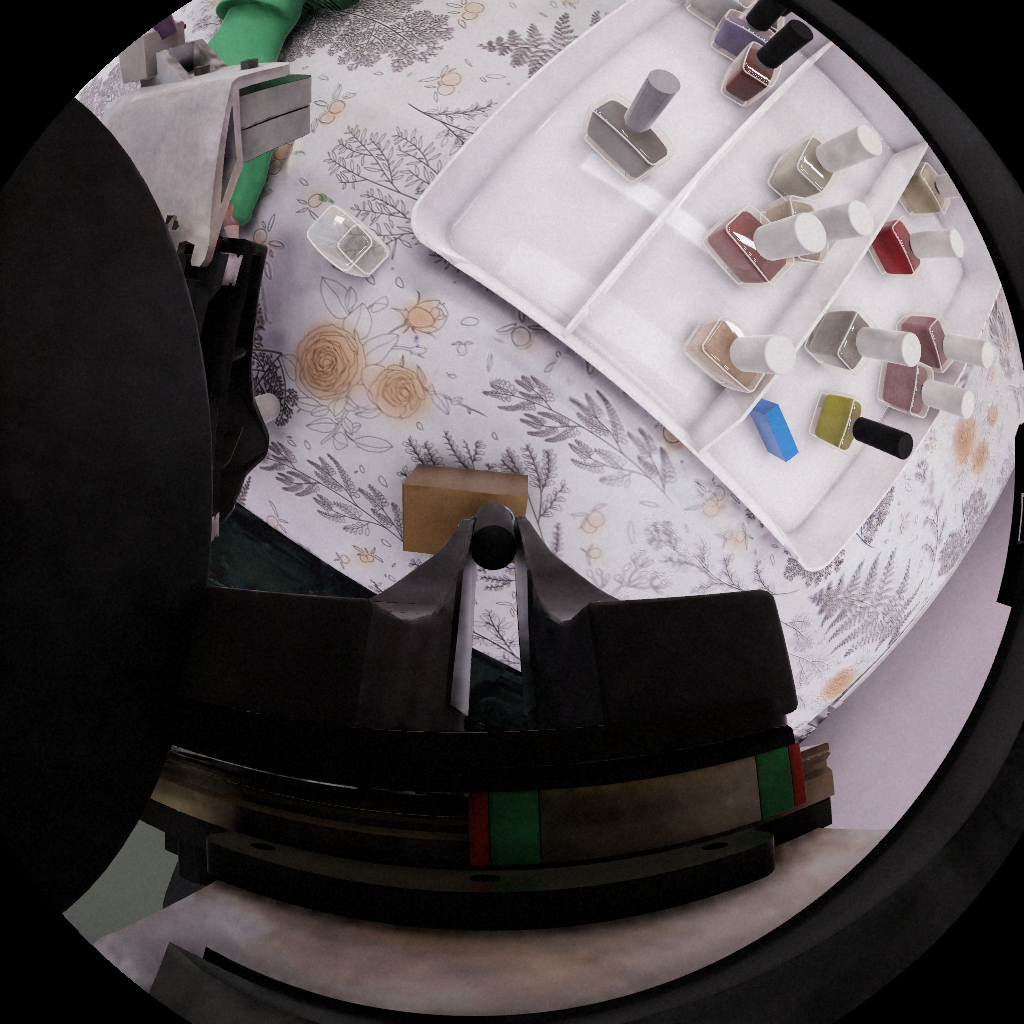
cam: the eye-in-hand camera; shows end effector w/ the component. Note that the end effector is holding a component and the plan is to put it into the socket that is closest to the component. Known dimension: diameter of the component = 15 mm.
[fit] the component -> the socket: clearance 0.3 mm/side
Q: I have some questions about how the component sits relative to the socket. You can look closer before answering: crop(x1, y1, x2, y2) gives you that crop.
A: crop(380, 440, 600, 660)
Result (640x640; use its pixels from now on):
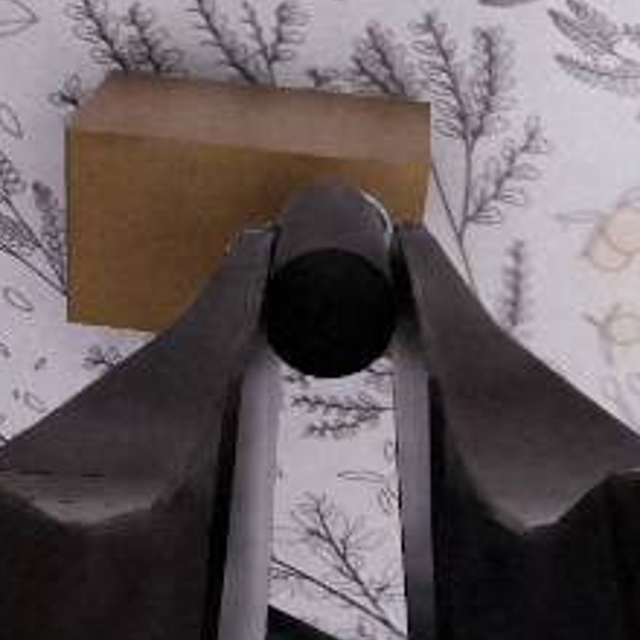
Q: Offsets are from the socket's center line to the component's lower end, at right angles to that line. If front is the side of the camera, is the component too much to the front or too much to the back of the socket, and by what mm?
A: Too much to the front, 8.8 mm.
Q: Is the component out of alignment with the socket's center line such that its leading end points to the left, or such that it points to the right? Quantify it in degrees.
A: 3 degrees left
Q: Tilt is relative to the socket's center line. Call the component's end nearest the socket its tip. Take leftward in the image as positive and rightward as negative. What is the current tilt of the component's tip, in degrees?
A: 3°
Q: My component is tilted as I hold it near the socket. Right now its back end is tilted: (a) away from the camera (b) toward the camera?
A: b
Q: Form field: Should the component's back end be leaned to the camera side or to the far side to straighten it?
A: The back end should be leaned 12° to the far side.
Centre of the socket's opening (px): (338, 237)
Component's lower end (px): (328, 235)
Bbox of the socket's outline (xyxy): [288, 190, 389, 282]
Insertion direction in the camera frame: [0.03, -0.40, 0.91]
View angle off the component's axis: 14 degrees
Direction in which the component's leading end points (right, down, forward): [-0.05, -0.22, 0.97]
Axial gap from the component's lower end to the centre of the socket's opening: 18.7 mm
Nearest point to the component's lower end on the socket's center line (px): (329, 293)
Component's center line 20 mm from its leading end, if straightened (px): (316, 304)
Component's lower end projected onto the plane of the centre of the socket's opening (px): (337, 183)
